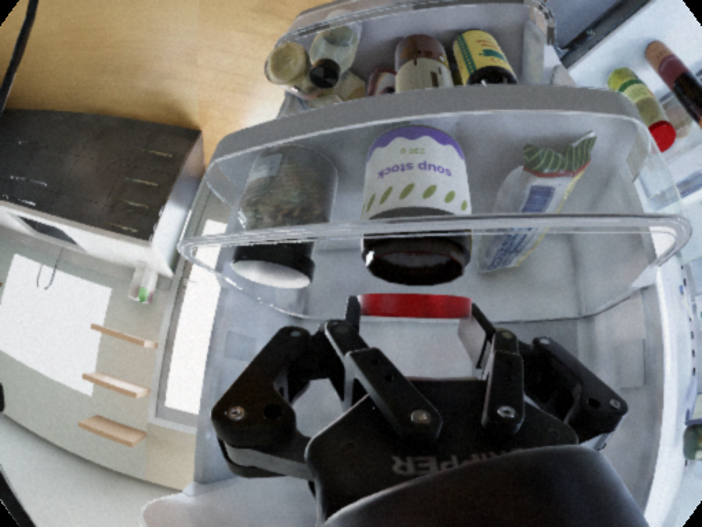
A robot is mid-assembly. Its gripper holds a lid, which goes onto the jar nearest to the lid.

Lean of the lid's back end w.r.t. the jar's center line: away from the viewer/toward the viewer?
Away

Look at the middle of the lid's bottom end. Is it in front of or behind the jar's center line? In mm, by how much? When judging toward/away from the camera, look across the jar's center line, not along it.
Hard to tell from this view: probably between 8.0 mm in front and 2.0 mm behind. A closer look or another angle would help.
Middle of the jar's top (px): (415, 271)
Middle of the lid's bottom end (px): (414, 298)
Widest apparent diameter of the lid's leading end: 114 px
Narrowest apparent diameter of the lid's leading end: 8 px
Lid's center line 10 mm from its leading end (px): (413, 316)
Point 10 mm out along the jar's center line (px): (414, 288)
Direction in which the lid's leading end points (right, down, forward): [0.06, -0.98, 0.18]
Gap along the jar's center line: 15.8 mm
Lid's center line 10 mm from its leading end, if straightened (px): (413, 315)
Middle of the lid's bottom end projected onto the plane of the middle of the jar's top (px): (415, 271)
